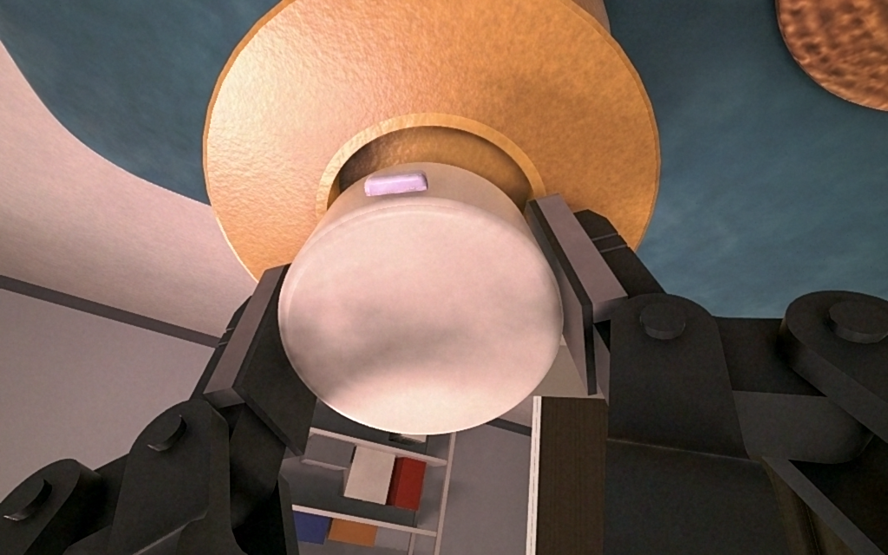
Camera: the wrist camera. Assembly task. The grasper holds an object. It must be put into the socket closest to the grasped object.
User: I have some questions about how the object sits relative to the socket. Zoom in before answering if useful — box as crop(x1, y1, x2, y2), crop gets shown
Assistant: crop(200, 70, 590, 460)
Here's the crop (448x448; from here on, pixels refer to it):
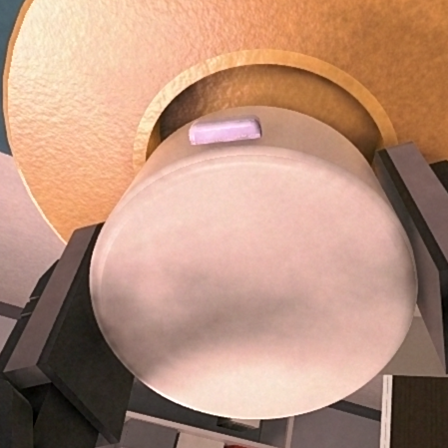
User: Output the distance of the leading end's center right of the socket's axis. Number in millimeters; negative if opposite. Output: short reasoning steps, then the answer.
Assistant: Leading end at [258, 233], socket at [267, 182]
Gap along the axis ≈ 14.3 mm
Pushed straight in, it lands at [261, 193]
Its miss has a component of 5.0 px left
Scale that way ≈ 4.27 px/mm
Offset = 5.0 / 4.27 = 1.2 mm
Answer: -1.2
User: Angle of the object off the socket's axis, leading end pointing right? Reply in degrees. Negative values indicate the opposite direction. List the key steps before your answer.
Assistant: Leading end at [258, 233]
20 mm back along its center line: [256, 287]
If it were straight, that would be at [254, 306]
The difference has a component of 1.2 px right
At about 5.57 px/mm, that's 1.2 / 5.57 = 0.2 mm
Its tail end leans asin(0.2 / 20) = 1° that way, so its leading end points left
Answer: -1
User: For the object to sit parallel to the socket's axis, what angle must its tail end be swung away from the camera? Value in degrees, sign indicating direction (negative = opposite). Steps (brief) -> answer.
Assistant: Leading end at [258, 233]
20 mm back along its center line: [256, 287]
If it were straight, that would be at [254, 306]
The difference has a component of 17.0 px closer to the camera
At about 3.65 px/mm, that's 17.0 / 3.65 = 4.7 mm
Its tail end leans asin(4.7 / 20) = 14° that way, so its leading end points farther from the camera
Answer: 14
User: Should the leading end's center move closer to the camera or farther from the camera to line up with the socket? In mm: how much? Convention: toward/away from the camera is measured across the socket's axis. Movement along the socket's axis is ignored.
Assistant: Closer, 3.4 mm
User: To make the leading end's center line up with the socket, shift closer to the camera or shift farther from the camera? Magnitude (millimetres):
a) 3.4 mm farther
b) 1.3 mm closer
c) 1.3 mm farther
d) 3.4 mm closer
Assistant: d
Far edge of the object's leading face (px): [253, 332]
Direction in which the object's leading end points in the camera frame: [-0.02, -0.48, 0.88]
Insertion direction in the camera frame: [0.01, -0.67, 0.74]
